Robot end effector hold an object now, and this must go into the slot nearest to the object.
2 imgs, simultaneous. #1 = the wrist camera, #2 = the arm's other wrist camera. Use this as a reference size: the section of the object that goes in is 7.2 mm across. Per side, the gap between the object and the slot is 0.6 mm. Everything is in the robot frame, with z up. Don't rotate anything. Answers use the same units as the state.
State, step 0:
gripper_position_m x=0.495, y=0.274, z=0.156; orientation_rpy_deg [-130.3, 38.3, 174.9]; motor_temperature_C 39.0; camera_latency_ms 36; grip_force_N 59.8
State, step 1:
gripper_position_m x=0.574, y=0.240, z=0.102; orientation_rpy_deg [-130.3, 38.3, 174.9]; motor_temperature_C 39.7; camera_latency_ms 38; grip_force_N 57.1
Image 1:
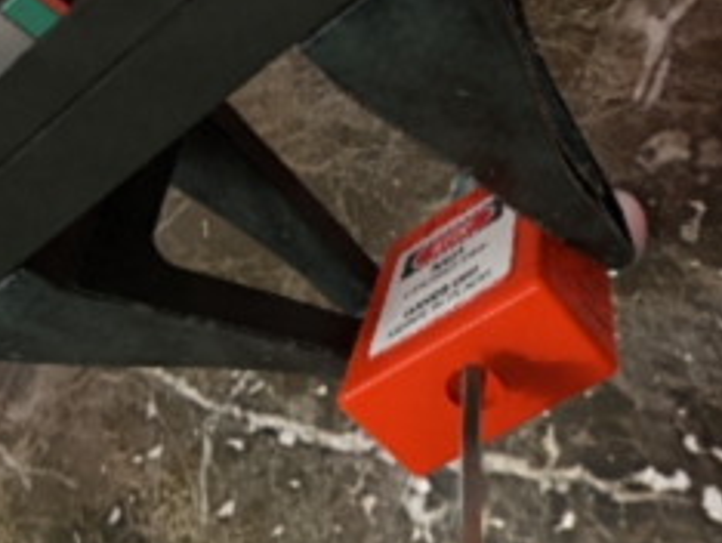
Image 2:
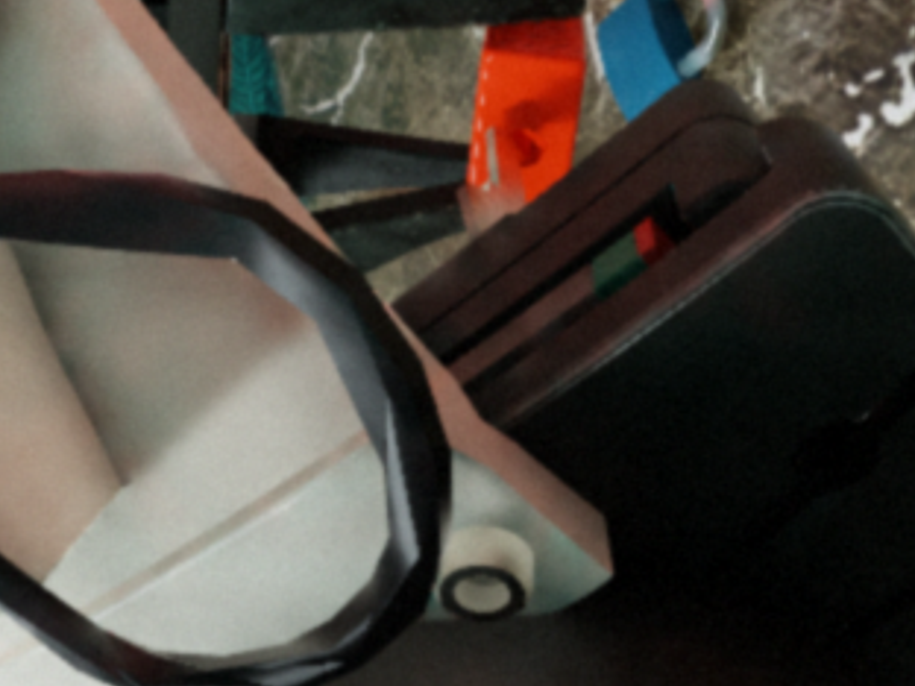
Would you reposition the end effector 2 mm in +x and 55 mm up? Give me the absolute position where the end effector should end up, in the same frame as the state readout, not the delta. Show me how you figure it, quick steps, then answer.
Now at x=0.574, y=0.240, z=0.102
Move by x=0.002, y=0.000, z=0.055
x: 0.574 + 0.002 = 0.576
y: 0.240 + 0.000 = 0.240
z: 0.102 + 0.055 = 0.157
So: x=0.576, y=0.240, z=0.157
